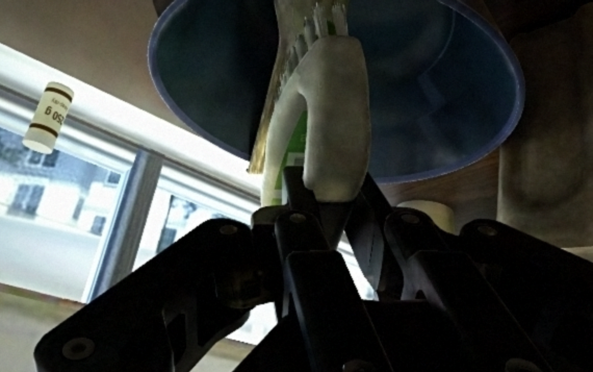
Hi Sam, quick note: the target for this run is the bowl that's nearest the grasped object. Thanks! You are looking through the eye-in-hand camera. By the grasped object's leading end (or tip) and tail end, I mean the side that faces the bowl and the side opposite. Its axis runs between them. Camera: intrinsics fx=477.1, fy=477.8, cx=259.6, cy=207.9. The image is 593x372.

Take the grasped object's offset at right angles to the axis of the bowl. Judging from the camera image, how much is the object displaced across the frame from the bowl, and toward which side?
5.5 mm toward the left
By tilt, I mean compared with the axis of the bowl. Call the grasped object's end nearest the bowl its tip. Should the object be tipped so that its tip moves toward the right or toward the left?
Its tip should move toward the right.
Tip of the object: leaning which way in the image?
Left
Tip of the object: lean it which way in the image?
Right
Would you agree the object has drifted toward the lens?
Yes
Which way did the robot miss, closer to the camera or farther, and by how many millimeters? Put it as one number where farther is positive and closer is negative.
-34.0 mm
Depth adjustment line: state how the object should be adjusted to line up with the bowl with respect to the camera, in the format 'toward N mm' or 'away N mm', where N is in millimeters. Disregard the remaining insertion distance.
away 34.0 mm
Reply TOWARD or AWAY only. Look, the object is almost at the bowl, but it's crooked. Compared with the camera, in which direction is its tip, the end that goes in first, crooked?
AWAY
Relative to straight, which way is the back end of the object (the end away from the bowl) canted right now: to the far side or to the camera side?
Camera side
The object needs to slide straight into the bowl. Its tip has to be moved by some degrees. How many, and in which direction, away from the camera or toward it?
11 degrees, toward the camera.
